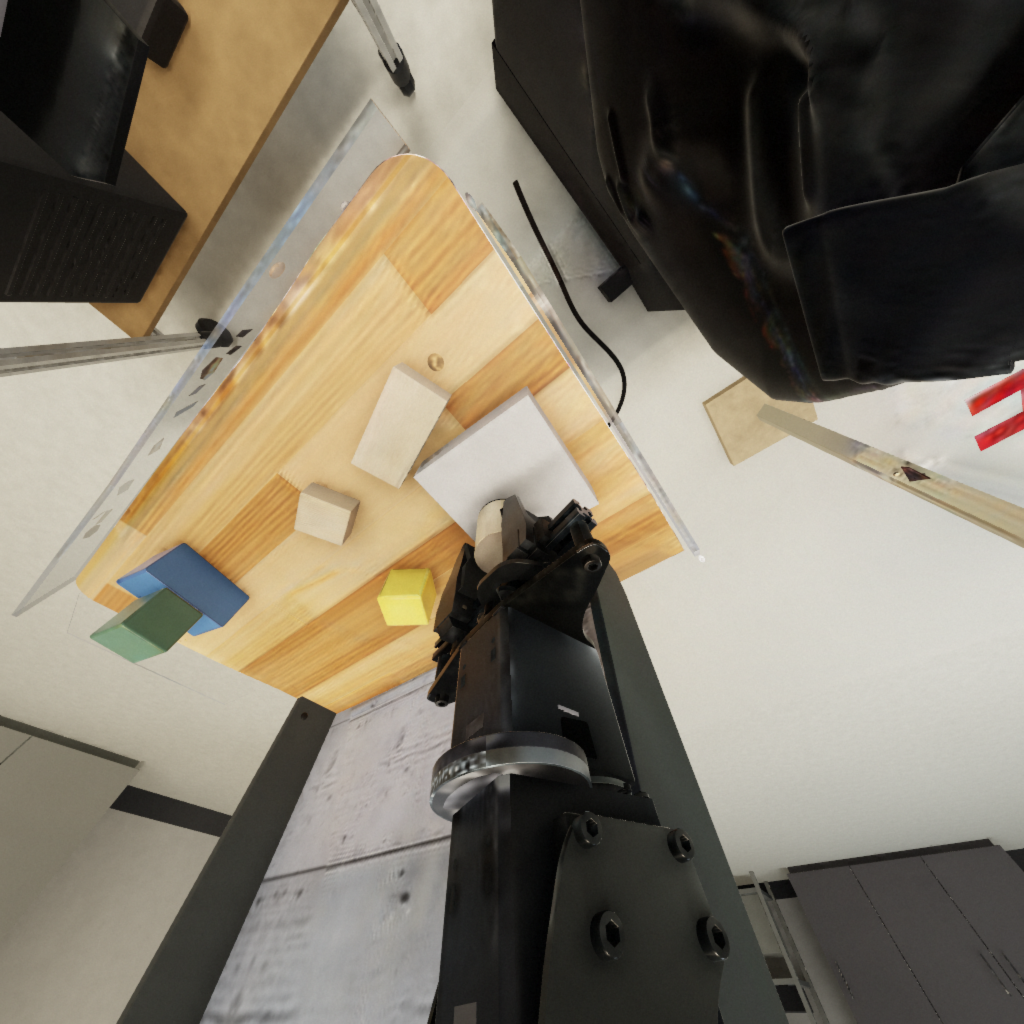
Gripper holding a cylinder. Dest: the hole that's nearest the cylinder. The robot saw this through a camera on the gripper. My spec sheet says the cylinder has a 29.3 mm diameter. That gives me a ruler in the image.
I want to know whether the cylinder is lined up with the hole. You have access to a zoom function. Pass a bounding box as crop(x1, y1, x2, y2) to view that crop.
crop(460, 470, 560, 570)
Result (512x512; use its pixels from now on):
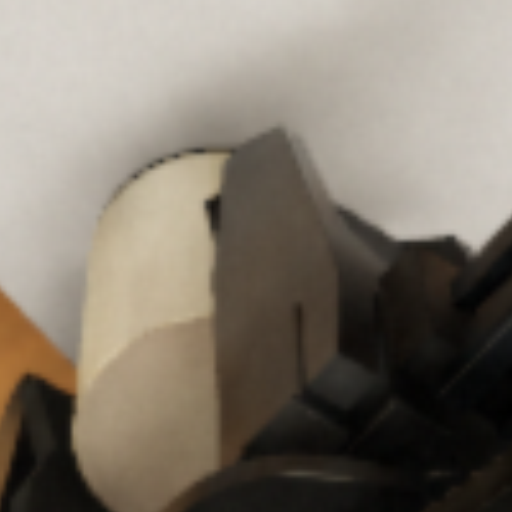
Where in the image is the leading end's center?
[221, 265]
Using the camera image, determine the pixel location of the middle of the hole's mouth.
[223, 260]
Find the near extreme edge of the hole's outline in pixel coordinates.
[230, 147]
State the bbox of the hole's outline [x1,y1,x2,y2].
[92, 147, 354, 365]
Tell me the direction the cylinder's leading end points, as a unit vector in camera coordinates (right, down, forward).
[-0.04, -0.52, 0.85]
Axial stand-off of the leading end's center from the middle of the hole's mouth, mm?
5.6 mm
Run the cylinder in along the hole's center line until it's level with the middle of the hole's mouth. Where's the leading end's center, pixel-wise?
[223, 238]
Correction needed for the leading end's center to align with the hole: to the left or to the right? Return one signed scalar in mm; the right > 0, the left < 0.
0.2
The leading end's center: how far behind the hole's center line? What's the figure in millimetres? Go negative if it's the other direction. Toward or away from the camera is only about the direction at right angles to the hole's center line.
-3.1
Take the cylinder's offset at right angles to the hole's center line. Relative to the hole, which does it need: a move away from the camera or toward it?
away
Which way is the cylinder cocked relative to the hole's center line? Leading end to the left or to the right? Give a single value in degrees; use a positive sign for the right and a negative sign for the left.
-3
